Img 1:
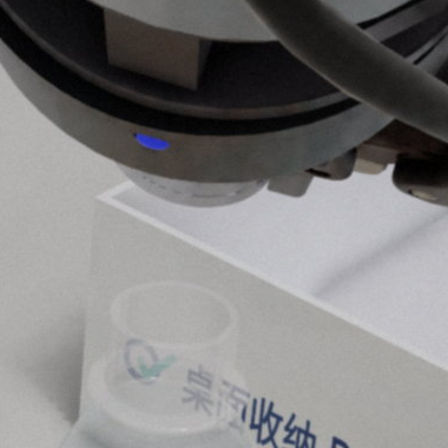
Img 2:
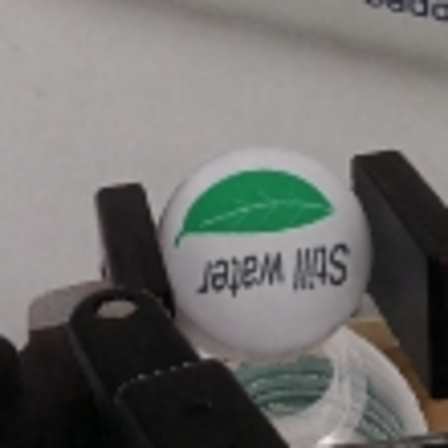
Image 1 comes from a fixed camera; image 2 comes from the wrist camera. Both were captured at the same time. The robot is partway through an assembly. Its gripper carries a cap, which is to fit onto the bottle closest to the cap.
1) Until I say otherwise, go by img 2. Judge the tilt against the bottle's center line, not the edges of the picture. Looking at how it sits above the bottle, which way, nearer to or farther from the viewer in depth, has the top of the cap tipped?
Toward the viewer

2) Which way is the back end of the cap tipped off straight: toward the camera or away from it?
The back end is tipped toward the camera.

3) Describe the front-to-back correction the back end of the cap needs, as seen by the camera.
Leaning away from the camera

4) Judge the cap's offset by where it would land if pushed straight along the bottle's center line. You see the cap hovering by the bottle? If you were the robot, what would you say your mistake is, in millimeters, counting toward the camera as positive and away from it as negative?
-4 mm

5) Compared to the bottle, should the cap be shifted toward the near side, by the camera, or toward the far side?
Toward the near side, 4 mm.

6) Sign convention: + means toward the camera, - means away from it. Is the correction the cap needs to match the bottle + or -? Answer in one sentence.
The correction is +.

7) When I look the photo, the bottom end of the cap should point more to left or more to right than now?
right

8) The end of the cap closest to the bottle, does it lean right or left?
It leans left.

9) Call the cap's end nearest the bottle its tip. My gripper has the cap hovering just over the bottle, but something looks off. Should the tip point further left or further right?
Further right.
